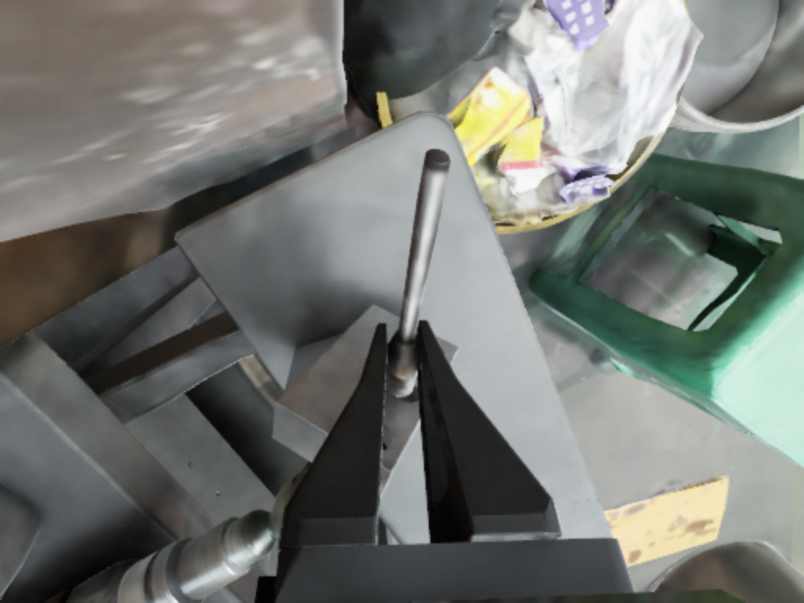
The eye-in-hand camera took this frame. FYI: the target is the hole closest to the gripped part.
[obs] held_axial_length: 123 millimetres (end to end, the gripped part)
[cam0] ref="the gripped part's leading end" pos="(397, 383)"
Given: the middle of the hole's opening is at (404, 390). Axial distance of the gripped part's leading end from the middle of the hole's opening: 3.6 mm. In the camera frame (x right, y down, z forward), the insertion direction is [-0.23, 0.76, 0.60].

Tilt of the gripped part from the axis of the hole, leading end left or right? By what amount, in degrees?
Right, 3°
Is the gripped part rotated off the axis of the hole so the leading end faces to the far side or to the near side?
Far side
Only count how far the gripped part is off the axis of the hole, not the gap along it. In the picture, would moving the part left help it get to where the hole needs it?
No
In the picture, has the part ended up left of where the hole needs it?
Yes
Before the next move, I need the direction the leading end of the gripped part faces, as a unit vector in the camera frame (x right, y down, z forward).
[-0.08, 0.53, 0.84]
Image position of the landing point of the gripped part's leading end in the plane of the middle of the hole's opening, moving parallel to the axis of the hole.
(395, 388)
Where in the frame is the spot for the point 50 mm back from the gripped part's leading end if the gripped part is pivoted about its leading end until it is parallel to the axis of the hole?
(427, 299)
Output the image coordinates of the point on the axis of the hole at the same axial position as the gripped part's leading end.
(406, 385)
